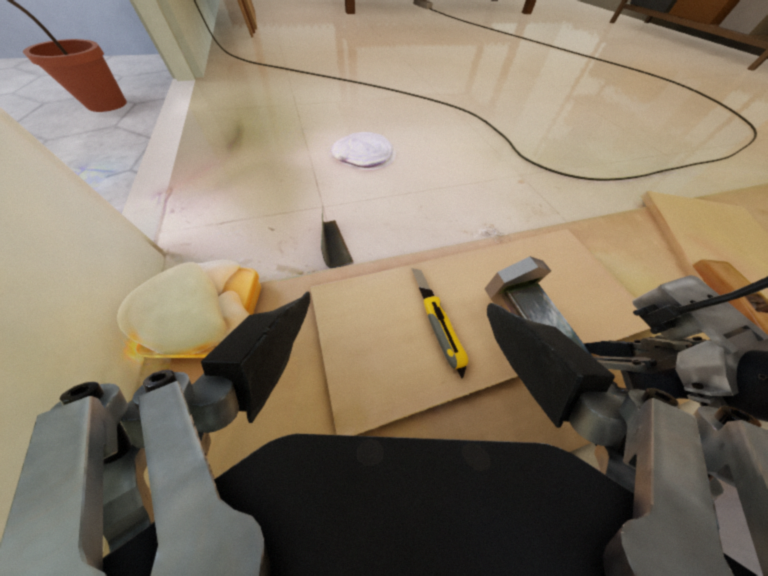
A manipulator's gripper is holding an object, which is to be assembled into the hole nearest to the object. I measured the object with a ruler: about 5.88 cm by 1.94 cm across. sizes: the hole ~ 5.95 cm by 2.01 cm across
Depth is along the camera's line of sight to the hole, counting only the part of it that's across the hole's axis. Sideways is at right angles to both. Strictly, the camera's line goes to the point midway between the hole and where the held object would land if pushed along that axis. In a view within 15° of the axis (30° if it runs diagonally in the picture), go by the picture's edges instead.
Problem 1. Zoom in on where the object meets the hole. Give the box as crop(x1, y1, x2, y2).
crop(460, 230, 560, 330)
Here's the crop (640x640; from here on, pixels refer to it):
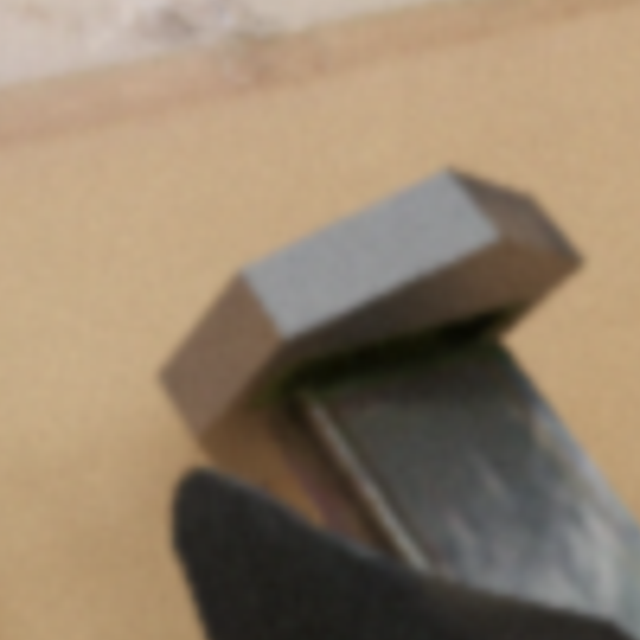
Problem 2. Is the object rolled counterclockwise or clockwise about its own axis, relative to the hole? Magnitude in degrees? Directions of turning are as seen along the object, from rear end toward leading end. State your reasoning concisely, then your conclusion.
Across its leading end, its midline runs from x=279, y=403 to x=472, y=351
Matched to the hole, that would run from x=279, y=404 to x=473, y=350
So it's rolled about 1° clockwise
=> Clockwise, 1°
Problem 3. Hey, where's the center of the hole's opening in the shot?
x=385, y=356
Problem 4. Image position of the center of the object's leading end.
x=377, y=377
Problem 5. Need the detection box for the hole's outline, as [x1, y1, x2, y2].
[260, 306, 512, 405]
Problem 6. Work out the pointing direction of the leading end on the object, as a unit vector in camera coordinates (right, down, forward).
[-0.30, -0.83, 0.48]
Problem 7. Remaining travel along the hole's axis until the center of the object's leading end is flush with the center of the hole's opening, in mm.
2.0 mm
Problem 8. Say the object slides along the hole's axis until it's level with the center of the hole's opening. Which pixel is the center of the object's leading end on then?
x=373, y=370
